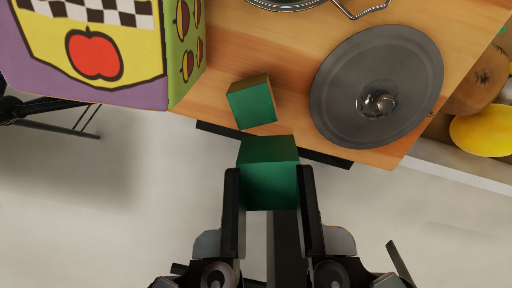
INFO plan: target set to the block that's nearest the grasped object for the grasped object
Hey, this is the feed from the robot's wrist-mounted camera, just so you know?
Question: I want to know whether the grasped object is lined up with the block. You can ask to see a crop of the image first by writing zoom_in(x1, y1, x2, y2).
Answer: zoom_in(180, 50, 340, 210)
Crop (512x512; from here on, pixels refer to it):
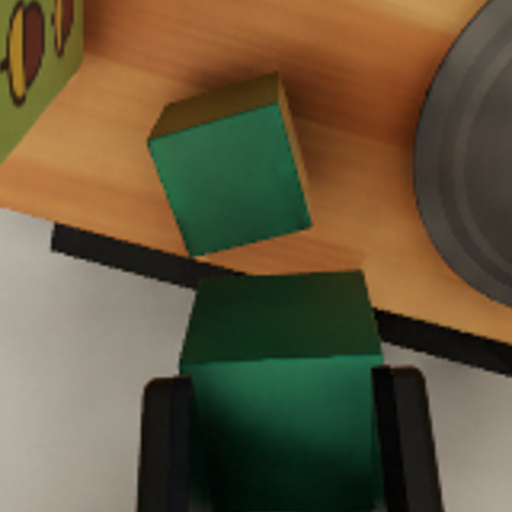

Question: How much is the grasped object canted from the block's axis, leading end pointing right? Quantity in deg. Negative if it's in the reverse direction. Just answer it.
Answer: +1

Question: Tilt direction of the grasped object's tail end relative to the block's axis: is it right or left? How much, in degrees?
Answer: Left, 1°

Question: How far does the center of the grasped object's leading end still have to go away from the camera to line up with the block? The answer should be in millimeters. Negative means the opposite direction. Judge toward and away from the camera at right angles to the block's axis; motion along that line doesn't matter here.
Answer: -16.9

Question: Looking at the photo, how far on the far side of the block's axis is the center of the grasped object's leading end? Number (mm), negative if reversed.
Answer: +16.9

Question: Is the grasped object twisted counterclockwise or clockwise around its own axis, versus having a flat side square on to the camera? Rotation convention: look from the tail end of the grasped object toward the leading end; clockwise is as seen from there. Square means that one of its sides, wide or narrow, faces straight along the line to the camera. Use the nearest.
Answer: Counterclockwise

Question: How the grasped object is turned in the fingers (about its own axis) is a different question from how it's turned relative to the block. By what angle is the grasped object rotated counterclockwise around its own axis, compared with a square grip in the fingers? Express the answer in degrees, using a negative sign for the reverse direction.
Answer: 0

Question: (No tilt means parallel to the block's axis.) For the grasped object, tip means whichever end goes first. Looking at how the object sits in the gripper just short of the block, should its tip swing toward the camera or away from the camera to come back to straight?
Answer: Its tip should swing 4° toward the camera.

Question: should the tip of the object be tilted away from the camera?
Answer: no

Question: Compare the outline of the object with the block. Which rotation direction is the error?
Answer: Clockwise

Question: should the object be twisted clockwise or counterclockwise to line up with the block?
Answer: counterclockwise
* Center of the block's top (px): (231, 186)
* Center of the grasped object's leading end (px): (285, 343)
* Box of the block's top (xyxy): [144, 101, 313, 260]
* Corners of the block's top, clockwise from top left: (144, 140), (278, 101), (313, 228), (189, 260)
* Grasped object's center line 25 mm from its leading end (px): (285, 423)
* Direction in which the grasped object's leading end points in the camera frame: [0.05, -0.45, 0.89]
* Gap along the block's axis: 34.9 mm
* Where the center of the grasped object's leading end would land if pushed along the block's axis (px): (284, 259)
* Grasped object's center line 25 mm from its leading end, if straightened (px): (286, 432)
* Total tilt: 4°
